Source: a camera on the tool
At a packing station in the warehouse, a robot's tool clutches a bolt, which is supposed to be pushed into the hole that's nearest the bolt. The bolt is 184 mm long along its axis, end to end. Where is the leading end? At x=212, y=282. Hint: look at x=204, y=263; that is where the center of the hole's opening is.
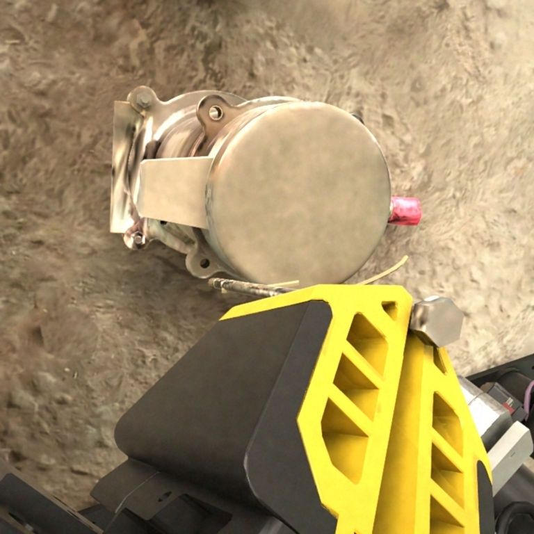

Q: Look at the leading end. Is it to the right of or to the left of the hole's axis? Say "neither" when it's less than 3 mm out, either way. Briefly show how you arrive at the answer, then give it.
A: Leading end at x=212, y=282, hole at x=204, y=263
Gap along the axis ≈ 27.0 mm
Pushed straight in, it lands at x=202, y=271
Its miss has a component of 2.8 px left
Scale that way ≈ 1.68 px/mm
Offset = 2.8 / 1.68 = 1.7 mm
So: neither

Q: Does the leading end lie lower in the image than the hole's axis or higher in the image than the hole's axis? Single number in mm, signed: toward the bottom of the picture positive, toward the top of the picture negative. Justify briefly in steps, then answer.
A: Leading end at x=212, y=282, hole at x=204, y=263
Gap along the axis ≈ 27.0 mm
Pushed straight in, it lands at x=202, y=271
Its miss has a component of 7.3 px toward the bottom of the picture
Scale that way ≈ 1.65 px/mm
Offset = 7.3 / 1.65 = 4.4 mm
So: 4.4

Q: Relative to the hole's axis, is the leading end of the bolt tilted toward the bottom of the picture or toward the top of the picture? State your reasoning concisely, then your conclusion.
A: Leading end at x=212, y=282
50 mm back along its center line: x=241, y=287
If it were straight, that would be at x=237, y=310
The difference has a component of 21.9 px toward the top of the picture
At about 2.12 px/mm, that's 21.9 / 2.12 = 10.3 mm
Its back end leans asin(10.3 / 50) = 12° that way, so its leading end points toward the bottom of the picture
So: down

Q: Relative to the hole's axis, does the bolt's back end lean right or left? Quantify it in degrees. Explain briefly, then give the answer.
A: Leading end at x=212, y=282
50 mm back along its center line: x=241, y=287
If it were straight, that would be at x=237, y=310
The difference has a component of 5.7 px right
At about 2.14 px/mm, that's 5.7 / 2.14 = 2.7 mm
Its back end leans asin(2.7 / 50) = 3° that way, so its leading end points left
So: 3 deg right

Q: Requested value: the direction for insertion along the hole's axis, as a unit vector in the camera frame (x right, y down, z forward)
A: [-0.32, -0.23, 0.92]

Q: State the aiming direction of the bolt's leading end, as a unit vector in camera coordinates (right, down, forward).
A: [-0.36, -0.02, 0.93]

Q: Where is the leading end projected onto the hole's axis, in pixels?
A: x=215, y=274
